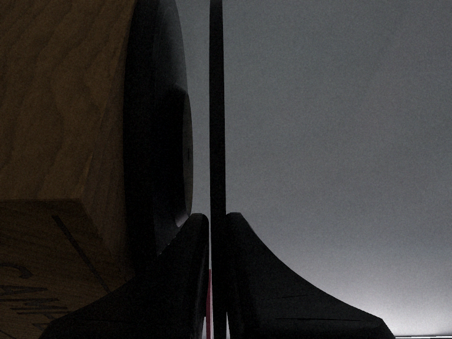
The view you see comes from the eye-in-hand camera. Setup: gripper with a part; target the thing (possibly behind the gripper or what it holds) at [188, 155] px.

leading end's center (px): (214, 171)
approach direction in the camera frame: [-1.00, 0.01, -0.02]
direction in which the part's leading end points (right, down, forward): [-1.00, 0.01, -0.02]
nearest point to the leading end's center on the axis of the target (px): (214, 154)
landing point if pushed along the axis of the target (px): (186, 172)
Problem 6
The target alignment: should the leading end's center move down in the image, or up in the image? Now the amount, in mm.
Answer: up, 8.2 mm
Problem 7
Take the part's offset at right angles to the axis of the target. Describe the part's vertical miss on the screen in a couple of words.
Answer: Too far down
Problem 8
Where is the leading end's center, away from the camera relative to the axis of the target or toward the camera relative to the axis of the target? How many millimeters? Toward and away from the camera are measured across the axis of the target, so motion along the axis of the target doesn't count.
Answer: Unclear from this view: somewhere between 28.0 mm toward and 4.0 mm toward. I'd look again from closer, or from another side.
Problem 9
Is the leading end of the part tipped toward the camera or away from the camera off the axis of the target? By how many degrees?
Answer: away, 0.2°
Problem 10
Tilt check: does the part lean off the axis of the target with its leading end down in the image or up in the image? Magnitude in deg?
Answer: up, 0.1°
